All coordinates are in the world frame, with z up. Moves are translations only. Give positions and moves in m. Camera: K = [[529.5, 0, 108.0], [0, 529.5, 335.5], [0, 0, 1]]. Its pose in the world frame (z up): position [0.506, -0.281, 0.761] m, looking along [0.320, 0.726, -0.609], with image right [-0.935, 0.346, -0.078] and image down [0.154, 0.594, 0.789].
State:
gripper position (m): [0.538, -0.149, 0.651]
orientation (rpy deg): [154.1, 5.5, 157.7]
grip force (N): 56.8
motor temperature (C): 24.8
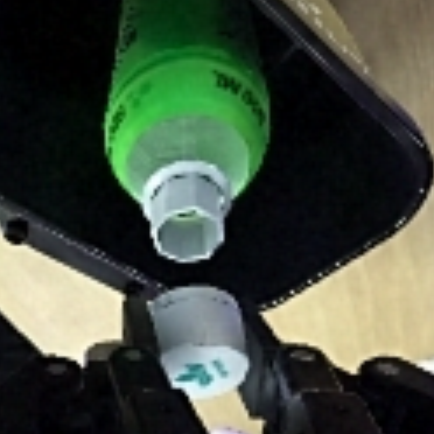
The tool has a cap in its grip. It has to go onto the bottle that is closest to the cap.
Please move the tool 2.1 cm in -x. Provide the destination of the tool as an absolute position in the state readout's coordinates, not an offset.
[0.517, -0.149, 0.651]

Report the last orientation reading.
[154.1, 5.5, 157.7]
